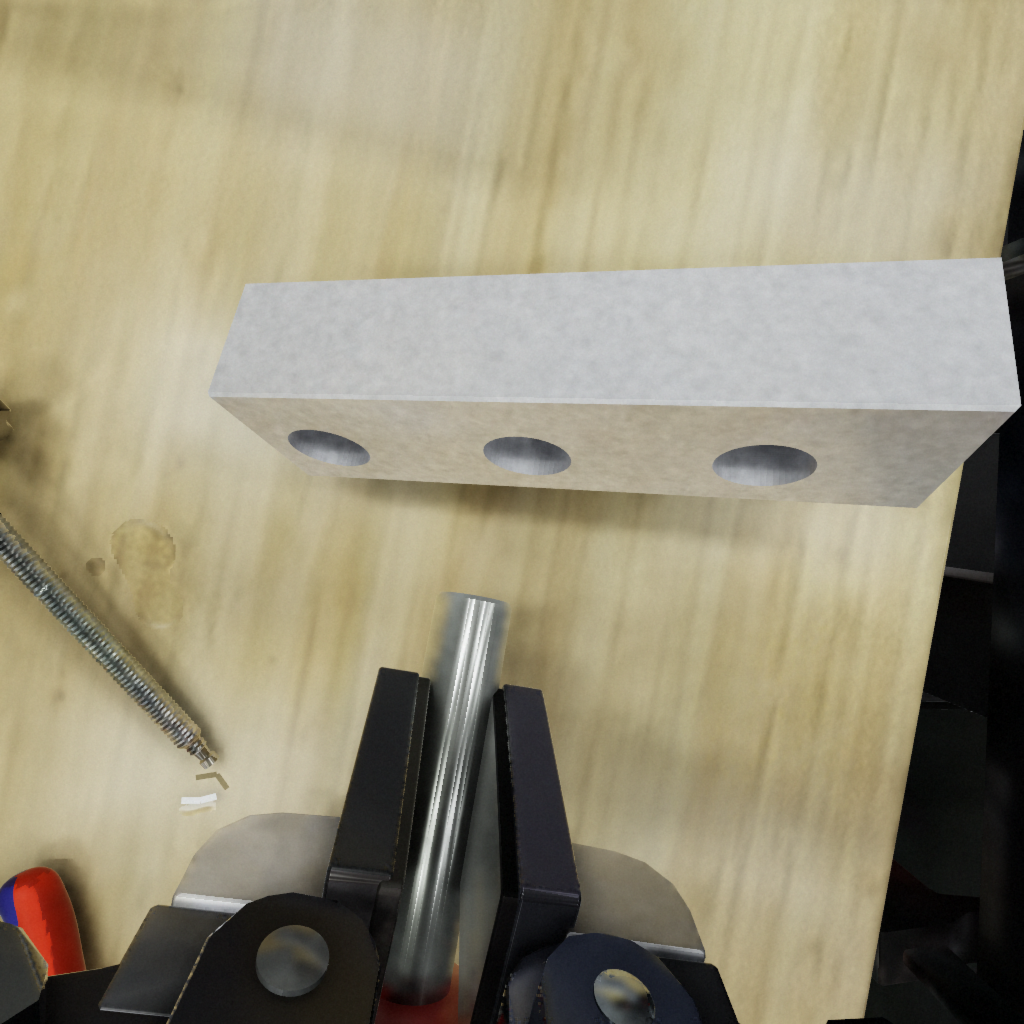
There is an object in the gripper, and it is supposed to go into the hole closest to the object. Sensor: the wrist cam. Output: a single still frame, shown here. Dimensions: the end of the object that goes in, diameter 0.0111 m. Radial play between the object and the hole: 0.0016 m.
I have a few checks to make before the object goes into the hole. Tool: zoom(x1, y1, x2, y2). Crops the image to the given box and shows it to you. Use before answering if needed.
zoom(230, 330, 830, 930)
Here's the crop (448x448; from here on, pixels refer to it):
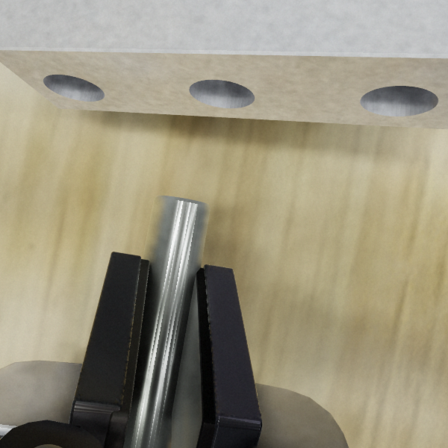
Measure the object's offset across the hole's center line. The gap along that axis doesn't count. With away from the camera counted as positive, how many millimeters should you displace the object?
2.7 mm
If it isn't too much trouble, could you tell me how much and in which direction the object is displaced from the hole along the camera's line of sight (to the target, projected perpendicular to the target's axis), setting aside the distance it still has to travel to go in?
2.7 mm toward the camera
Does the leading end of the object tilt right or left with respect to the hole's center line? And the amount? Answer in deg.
right, 1°
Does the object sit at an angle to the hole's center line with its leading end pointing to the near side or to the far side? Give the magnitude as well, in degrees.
near side, 6°
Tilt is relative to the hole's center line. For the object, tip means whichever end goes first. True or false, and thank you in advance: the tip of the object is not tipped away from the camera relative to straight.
True
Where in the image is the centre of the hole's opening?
[221, 94]
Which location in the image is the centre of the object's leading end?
[182, 200]
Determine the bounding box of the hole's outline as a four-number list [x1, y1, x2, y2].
[189, 79, 254, 108]
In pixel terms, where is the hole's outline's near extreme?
[224, 80]
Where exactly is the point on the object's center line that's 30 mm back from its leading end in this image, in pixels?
[153, 366]
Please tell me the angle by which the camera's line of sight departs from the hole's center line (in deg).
66°
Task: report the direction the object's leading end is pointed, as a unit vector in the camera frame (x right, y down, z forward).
[0.16, -0.96, 0.22]
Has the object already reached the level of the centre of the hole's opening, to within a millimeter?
no
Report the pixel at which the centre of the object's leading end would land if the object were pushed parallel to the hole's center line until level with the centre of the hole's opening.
[202, 86]
